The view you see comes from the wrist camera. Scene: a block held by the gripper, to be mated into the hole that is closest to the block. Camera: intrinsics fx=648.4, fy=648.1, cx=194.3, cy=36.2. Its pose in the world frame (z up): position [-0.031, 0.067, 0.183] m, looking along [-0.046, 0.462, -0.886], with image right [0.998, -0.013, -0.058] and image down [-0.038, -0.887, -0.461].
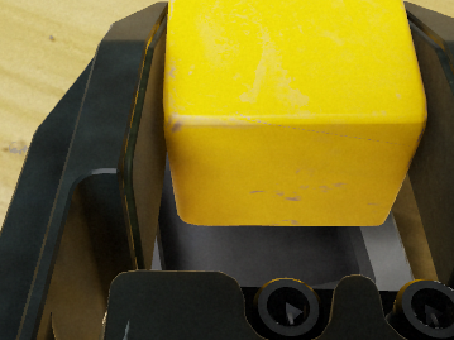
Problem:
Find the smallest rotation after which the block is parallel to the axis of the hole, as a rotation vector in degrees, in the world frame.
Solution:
[11, -1, 0]

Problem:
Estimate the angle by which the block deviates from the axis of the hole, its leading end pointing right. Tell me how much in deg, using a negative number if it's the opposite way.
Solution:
-1

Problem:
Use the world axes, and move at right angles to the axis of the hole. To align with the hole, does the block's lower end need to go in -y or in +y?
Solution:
-y

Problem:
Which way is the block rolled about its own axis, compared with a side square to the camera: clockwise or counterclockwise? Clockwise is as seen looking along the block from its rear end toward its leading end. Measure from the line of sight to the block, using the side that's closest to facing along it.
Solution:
counterclockwise
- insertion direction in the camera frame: [0.06, 0.46, 0.89]
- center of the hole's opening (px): [243, 199]

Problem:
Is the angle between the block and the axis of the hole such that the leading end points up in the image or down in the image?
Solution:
down

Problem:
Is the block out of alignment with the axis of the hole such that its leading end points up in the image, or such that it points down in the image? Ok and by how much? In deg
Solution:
down, 11°

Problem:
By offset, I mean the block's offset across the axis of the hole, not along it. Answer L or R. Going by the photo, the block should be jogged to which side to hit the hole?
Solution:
L
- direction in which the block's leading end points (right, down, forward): [0.05, 0.63, 0.78]

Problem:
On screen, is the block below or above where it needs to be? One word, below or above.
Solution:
above
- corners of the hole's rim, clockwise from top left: [139, 131], [308, 97], [361, 275], [168, 316]

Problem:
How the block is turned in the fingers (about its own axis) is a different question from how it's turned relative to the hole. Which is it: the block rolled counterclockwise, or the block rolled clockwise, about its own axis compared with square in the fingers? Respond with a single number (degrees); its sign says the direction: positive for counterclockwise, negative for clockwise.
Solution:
+1
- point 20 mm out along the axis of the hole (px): [244, 177]
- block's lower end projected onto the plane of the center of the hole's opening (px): [269, 169]
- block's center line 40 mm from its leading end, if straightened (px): [287, 57]

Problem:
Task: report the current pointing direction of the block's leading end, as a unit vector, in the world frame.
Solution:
[-0.01, -0.20, -0.98]

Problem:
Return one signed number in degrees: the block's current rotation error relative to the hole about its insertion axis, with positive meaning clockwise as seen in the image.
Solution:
11

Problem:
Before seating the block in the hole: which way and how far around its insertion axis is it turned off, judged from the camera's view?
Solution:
clockwise 11°

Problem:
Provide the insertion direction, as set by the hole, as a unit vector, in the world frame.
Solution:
[0.00, 0.00, -1.00]
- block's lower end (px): [274, 138]
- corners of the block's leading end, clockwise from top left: [184, 63], [356, 61], [385, 228], [178, 228]
